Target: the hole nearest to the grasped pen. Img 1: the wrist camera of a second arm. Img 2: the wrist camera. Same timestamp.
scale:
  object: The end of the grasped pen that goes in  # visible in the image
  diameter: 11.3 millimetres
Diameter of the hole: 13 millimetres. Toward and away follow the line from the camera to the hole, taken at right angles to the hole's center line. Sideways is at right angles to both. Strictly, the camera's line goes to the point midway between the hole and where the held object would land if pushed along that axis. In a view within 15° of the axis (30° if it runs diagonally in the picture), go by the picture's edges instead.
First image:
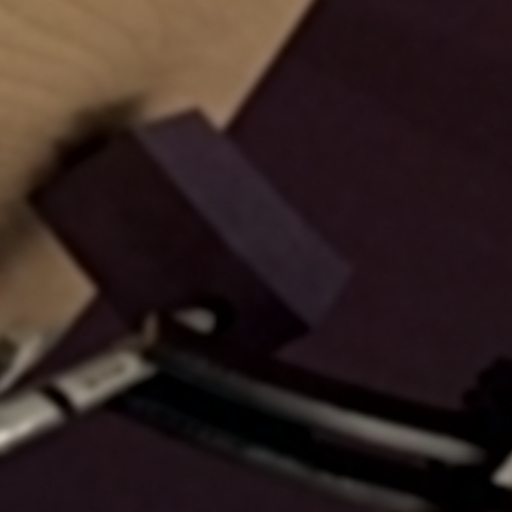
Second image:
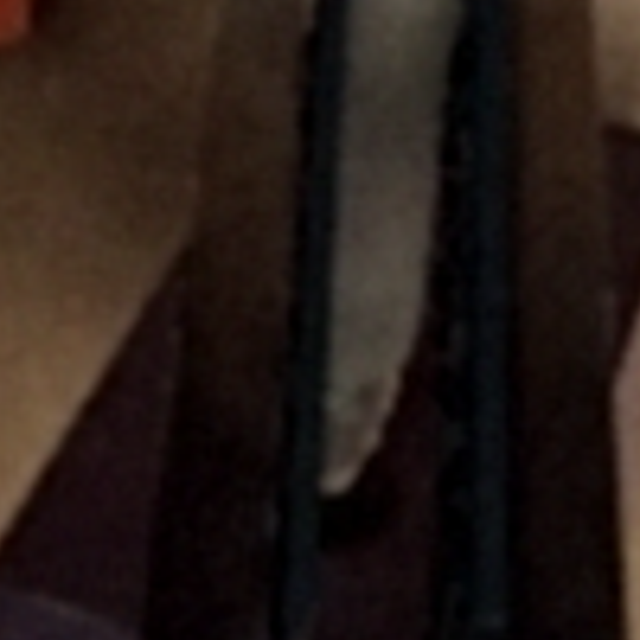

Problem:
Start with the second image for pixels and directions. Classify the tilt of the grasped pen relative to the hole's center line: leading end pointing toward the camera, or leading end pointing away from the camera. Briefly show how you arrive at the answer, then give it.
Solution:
Leading end at (331, 477)
30 mm back along its center line: (363, 235)
If it were straight, that would be at (333, 250)
The difference has a component of 16.4 px away from the camera
At about 8.14 px/mm, that's 16.4 / 8.14 = 2.0 mm
Its tail end leans asin(2.0 / 30) = 4° that way, so its leading end points toward the camera
So: toward
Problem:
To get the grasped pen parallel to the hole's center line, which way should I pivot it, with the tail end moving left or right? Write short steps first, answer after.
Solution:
Leading end at (331, 477)
30 mm back along its center line: (363, 235)
If it were straight, that would be at (333, 250)
The difference has a component of 30.3 px right
At about 11.76 px/mm, that's 30.3 / 11.76 = 2.6 mm
Its tail end leans asin(2.6 / 30) = 5° that way, so its leading end points left
So: left
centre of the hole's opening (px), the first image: (212, 314)
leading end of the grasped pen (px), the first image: (209, 315)
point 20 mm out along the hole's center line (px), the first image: (189, 335)
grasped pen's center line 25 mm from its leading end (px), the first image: (178, 334)
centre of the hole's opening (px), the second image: (331, 494)
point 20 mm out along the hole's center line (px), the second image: (332, 350)
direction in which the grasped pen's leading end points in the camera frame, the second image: [-0.07, 0.80, 0.60]
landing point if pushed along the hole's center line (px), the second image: (331, 490)
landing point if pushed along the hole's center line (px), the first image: (211, 313)
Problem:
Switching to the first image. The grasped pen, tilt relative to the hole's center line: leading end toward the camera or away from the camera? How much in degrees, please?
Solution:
away, 4°
